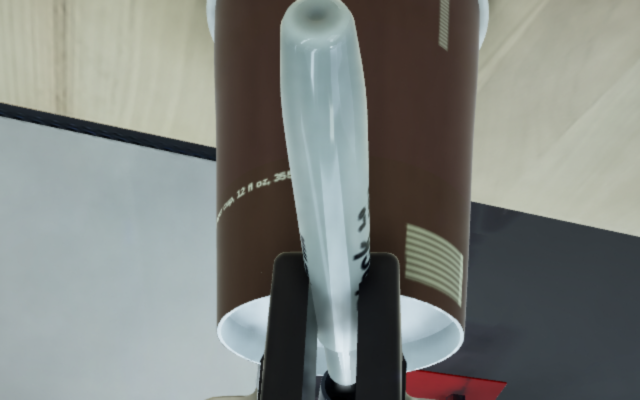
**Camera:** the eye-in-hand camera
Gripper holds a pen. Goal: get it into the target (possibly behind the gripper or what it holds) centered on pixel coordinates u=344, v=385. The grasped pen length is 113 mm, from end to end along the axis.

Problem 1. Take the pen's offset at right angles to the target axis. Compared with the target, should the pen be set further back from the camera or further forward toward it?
Further back
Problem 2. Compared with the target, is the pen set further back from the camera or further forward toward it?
Further forward
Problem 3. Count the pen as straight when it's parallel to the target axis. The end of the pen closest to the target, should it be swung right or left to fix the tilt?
It should be swung left.
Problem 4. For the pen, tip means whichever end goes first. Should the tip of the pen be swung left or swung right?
It should be swung left.
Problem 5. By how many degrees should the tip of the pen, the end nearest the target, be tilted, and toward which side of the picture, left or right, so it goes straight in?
5° to the left
